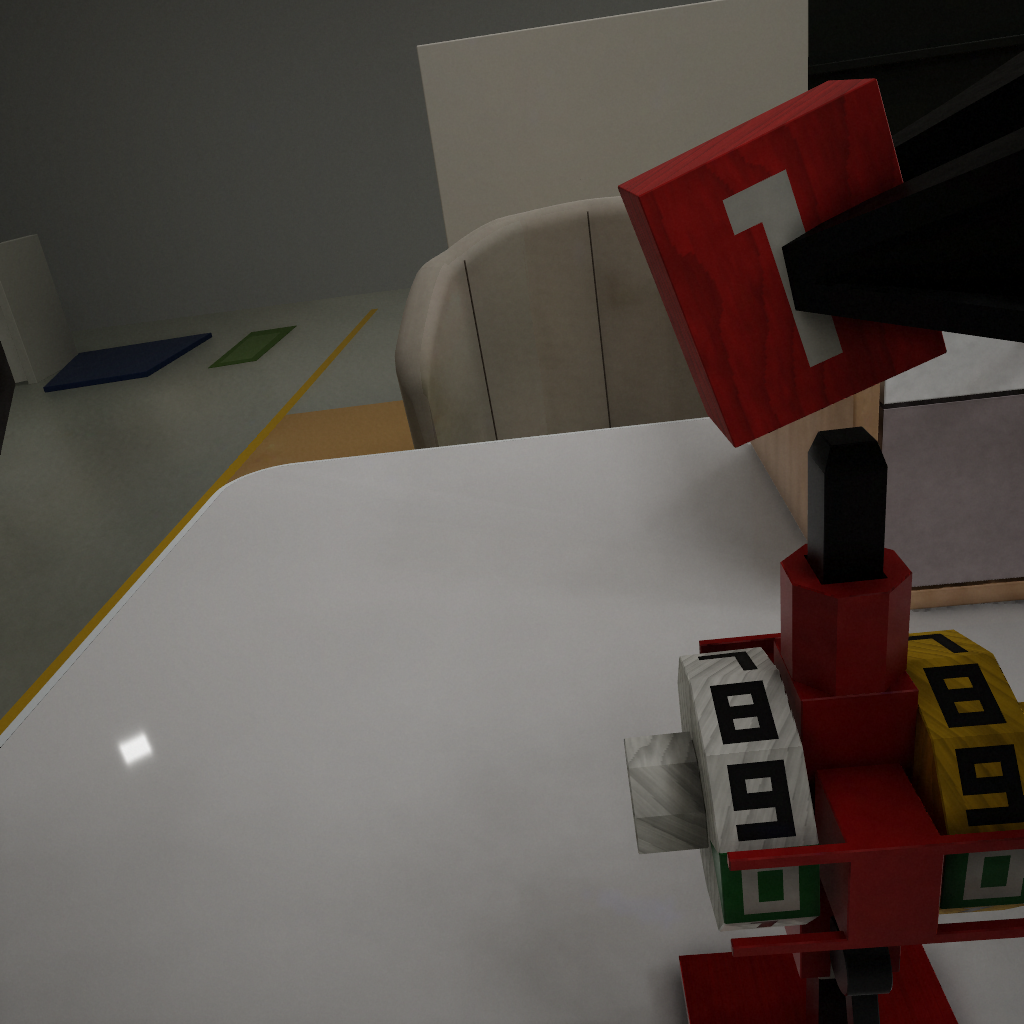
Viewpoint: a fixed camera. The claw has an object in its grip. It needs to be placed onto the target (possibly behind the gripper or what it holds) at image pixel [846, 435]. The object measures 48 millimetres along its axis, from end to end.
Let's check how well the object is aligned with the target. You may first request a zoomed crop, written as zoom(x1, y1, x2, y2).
zoom(580, 120, 1000, 540)
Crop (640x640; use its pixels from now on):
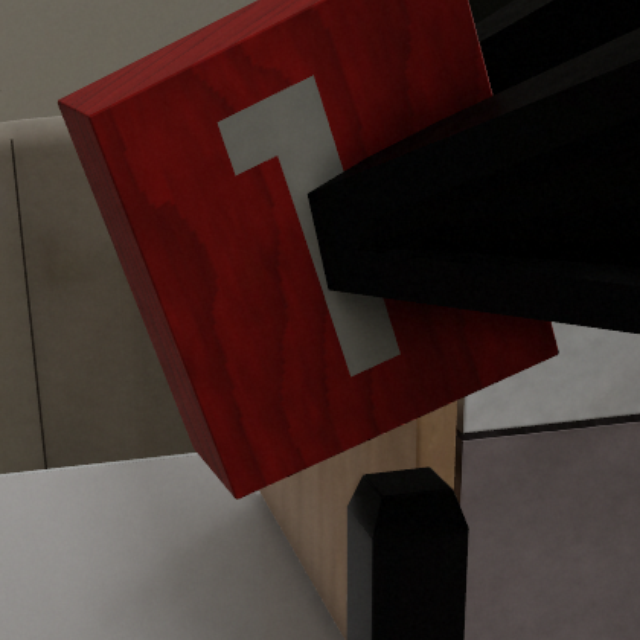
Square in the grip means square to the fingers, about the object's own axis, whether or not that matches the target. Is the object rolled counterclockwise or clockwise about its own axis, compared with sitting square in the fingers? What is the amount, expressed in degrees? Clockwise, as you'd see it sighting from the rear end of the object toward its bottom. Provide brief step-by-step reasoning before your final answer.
Across its bottom, its midline runs from (214, 474) to (520, 334)
Square in the fingers, that would run from (207, 458) to (536, 348)
So it's rolled about 15° counterclockwise
=> 15° counterclockwise
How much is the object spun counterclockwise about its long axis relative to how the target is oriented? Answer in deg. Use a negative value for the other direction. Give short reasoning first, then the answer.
Across its bottom, its midline runs from (214, 474) to (520, 334)
Matched to the target, that would run from (208, 464) to (532, 342)
So it's rolled about 10° counterclockwise
=> 10
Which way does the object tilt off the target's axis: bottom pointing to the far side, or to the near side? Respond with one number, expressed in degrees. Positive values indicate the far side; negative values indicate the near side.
8
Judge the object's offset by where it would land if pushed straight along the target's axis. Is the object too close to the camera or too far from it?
Too close
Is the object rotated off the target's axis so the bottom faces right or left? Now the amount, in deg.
16° right
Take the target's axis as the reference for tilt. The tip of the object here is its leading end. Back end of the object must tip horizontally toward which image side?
Right
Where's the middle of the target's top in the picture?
(405, 480)
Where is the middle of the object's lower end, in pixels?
(365, 405)
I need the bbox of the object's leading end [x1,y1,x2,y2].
[193, 316, 560, 501]
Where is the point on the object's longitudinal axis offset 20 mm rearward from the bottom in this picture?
(316, 257)
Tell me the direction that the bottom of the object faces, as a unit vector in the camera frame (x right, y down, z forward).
[0.43, 0.81, 0.41]
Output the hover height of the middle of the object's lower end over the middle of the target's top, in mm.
11.9
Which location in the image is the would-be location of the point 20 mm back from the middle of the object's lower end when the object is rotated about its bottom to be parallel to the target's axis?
(366, 241)
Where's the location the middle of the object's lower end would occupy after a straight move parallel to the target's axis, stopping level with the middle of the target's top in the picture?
(364, 495)
